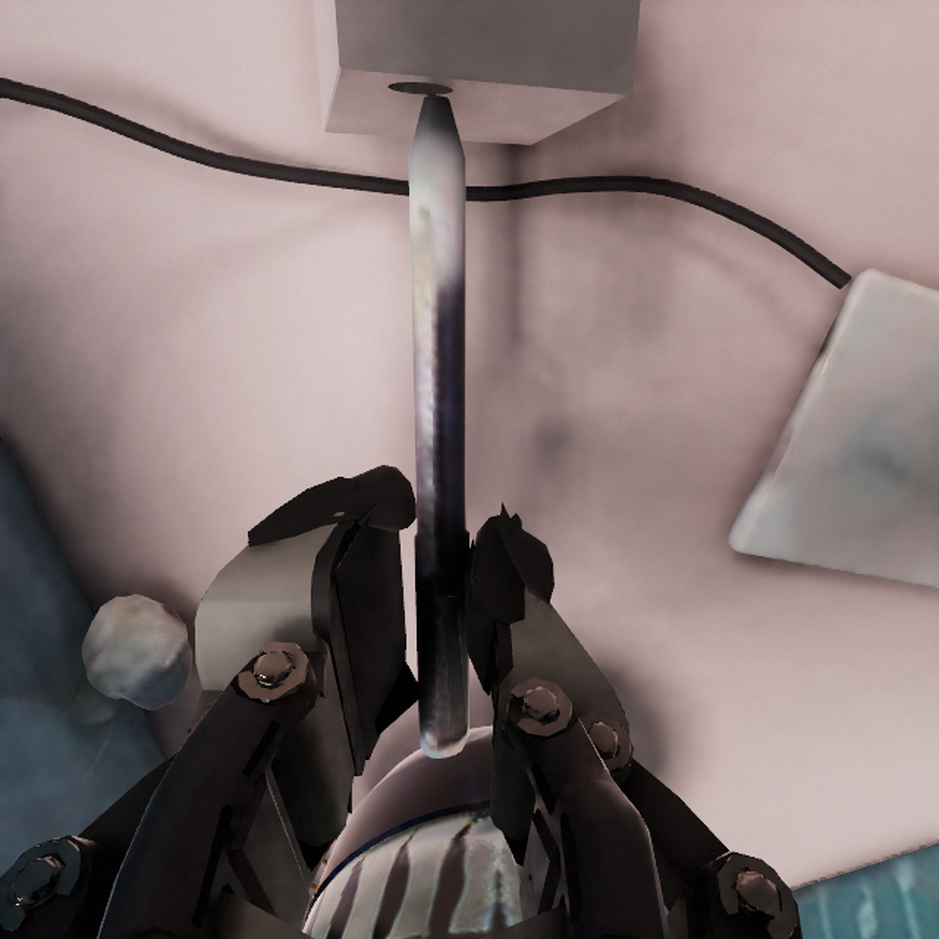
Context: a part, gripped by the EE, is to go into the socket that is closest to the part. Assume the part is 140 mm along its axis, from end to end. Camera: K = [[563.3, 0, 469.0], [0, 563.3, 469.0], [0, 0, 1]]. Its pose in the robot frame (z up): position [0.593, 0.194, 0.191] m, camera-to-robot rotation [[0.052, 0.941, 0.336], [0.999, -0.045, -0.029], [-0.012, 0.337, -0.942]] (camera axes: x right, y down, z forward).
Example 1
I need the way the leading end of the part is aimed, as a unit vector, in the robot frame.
[-0.99, 0.05, -0.11]
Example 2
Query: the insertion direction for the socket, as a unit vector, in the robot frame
[-1.00, 0.05, 0.00]
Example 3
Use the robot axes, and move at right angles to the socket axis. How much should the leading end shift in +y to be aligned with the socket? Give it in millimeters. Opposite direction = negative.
-3
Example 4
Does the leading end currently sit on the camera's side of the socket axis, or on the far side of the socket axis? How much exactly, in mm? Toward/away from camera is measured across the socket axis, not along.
2 mm to the far side
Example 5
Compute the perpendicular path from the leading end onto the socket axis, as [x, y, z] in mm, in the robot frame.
[-0.1, -2.7, 2.0]
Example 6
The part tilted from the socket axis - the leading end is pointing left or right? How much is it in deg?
0°
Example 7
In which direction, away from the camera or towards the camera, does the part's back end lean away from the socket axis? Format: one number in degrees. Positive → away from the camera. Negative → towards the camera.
-6
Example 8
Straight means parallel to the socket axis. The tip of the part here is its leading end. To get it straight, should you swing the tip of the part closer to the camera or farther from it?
closer
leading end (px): (436, 98)
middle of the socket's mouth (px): (420, 88)
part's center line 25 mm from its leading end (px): (438, 243)
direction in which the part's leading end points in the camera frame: [0.00, -0.97, -0.23]
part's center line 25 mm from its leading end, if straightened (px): (439, 244)
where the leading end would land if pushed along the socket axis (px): (436, 91)
